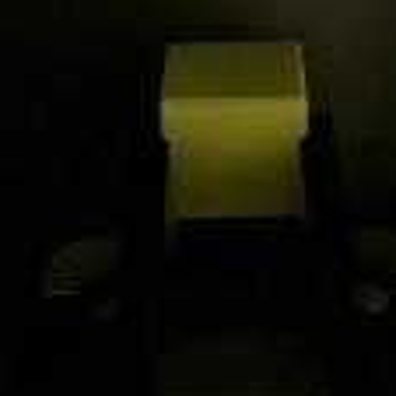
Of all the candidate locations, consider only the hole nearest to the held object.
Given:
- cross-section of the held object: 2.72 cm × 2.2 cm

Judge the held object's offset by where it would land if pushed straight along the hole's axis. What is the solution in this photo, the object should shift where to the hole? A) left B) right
A
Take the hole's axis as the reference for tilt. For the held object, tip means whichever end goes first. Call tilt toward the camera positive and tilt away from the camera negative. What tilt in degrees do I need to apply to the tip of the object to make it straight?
-5.7°
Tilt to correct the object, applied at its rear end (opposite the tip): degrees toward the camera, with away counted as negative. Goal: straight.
5.7°
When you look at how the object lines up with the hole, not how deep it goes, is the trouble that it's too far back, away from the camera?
Yes
